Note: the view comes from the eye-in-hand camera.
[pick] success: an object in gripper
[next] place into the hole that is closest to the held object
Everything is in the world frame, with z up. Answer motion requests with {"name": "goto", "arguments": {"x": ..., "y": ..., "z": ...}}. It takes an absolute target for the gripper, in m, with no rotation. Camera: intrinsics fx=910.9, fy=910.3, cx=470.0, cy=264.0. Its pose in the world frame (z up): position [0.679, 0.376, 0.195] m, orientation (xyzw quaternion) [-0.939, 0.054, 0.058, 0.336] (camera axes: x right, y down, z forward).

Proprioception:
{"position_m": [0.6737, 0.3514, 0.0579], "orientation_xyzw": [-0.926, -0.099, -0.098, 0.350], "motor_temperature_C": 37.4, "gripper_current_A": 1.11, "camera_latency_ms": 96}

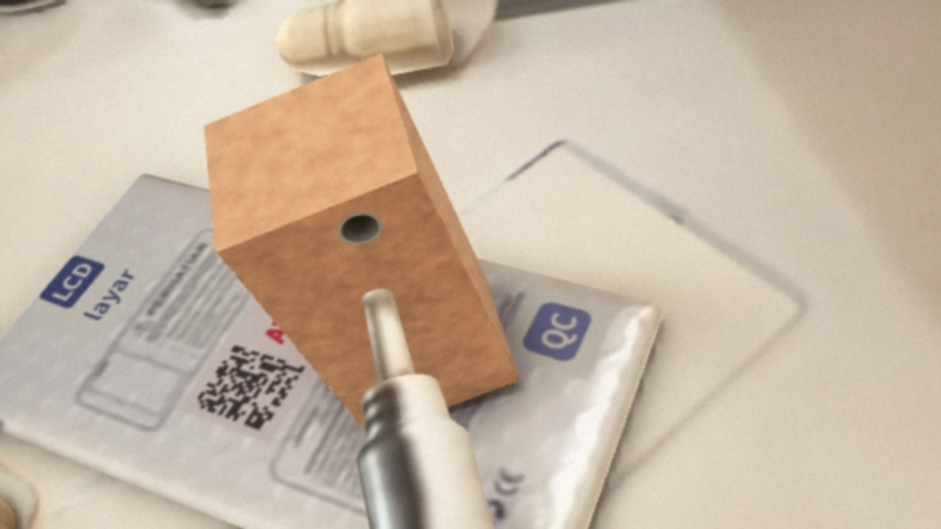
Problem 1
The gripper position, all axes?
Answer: [0.6737, 0.3514, 0.0579]

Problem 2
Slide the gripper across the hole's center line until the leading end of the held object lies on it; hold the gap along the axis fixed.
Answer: {"name": "goto", "arguments": {"x": 0.6731, "y": 0.3513, "z": 0.0535}}
